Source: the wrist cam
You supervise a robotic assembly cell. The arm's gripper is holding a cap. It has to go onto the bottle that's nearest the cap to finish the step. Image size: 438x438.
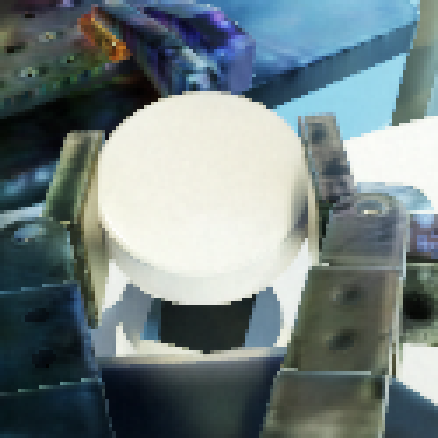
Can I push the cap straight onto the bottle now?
No. Tilt the cap's rear end 7° to the right and 15° away from the viewer, pivoting on its leading end. Shift the cap 2 mm to the right. Then guide it straight on.
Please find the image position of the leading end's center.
[205, 211]
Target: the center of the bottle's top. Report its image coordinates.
[201, 312]
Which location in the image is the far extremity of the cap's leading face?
[212, 126]
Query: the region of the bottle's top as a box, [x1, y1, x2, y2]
[117, 252, 282, 379]
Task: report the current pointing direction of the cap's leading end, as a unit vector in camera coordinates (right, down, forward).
[0.06, 0.66, 0.75]
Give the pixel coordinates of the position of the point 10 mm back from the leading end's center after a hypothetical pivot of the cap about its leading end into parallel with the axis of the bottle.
[209, 173]
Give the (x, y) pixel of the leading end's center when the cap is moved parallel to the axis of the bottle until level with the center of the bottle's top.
[193, 311]
